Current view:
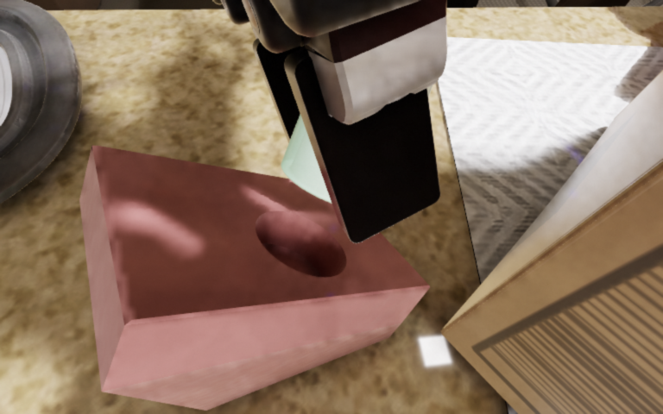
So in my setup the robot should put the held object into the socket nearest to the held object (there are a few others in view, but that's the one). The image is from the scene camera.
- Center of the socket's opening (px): (302, 241)
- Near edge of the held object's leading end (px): (318, 199)
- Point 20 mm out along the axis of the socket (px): (338, 178)
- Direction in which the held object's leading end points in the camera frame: [-0.40, 0.85, 0.34]
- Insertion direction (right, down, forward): [-0.46, 0.80, 0.39]
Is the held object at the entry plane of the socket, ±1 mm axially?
No
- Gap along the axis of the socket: 18 mm
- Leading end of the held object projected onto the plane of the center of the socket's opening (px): (296, 240)
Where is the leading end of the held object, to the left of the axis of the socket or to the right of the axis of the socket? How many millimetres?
Left, 2 mm
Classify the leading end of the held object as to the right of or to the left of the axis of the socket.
Left
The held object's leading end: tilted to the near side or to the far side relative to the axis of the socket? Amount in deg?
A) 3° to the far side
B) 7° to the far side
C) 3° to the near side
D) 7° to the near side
C
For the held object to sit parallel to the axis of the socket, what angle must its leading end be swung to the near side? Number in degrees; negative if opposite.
-3
